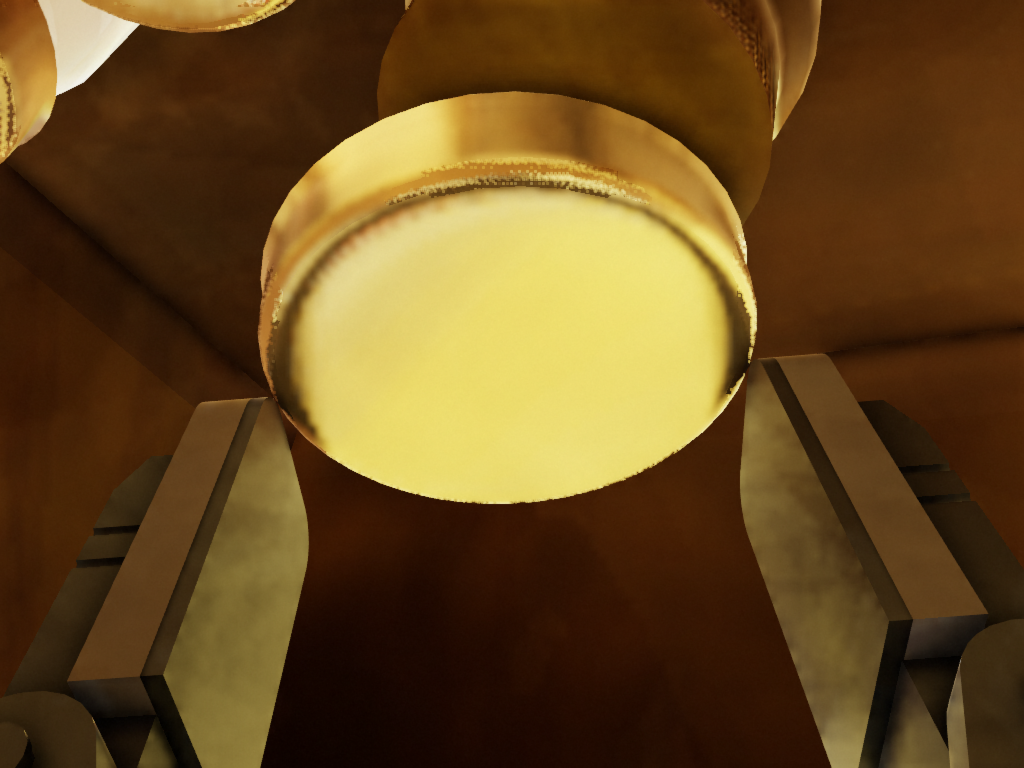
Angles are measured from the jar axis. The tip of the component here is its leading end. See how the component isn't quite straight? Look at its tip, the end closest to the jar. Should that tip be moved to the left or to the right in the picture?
Right

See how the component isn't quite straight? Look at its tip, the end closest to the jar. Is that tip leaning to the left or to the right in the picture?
Left

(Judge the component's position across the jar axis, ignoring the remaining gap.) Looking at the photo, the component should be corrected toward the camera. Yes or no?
Yes

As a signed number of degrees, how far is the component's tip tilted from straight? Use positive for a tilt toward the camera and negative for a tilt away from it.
-5.4°

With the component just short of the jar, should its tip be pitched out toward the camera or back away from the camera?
Out toward the camera

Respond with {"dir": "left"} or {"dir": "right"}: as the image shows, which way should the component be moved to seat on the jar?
{"dir": "right"}
